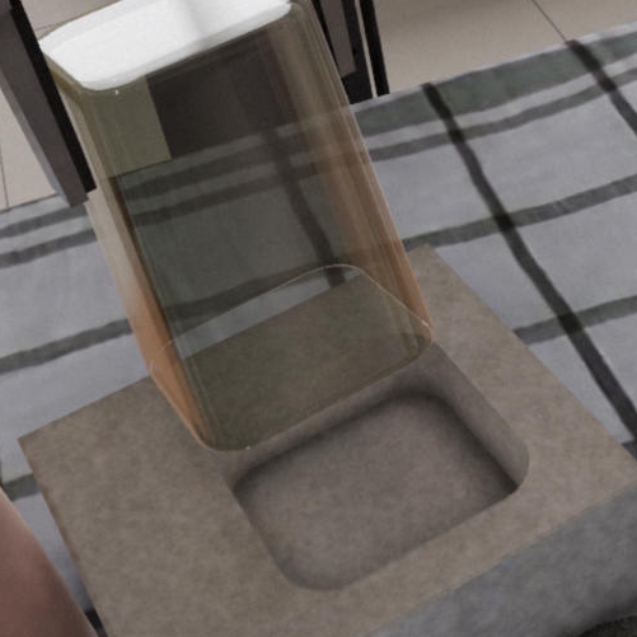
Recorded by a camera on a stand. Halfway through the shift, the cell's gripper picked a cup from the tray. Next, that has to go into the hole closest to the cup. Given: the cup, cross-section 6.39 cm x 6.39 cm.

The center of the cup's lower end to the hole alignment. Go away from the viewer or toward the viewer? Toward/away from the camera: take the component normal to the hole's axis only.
toward
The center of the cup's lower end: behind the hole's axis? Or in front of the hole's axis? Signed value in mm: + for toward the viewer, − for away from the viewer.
-31.2
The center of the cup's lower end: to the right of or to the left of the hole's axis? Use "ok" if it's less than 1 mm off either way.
left
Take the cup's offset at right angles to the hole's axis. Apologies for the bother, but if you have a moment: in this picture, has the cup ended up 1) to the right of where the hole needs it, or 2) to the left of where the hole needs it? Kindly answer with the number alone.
2
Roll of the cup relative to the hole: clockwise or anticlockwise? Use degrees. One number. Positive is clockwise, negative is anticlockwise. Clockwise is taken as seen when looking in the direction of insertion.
-1
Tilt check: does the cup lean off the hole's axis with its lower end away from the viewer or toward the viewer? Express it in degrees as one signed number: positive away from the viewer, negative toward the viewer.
-12
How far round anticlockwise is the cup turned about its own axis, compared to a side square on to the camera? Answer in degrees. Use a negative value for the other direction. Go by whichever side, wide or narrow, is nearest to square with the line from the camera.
12
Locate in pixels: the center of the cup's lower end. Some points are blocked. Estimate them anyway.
(287, 350)
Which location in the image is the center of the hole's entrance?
(365, 450)
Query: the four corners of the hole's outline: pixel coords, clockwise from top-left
(192, 429), (415, 318), (551, 472), (304, 610)
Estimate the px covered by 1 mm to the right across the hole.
4.1
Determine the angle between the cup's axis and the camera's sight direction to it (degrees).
58
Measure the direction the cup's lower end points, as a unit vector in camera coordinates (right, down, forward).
[0.25, 0.83, 0.51]
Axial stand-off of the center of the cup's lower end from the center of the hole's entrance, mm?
9.5 mm
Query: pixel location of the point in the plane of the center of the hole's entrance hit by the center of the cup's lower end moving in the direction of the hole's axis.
(294, 376)
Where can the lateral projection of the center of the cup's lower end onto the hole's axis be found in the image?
(358, 424)
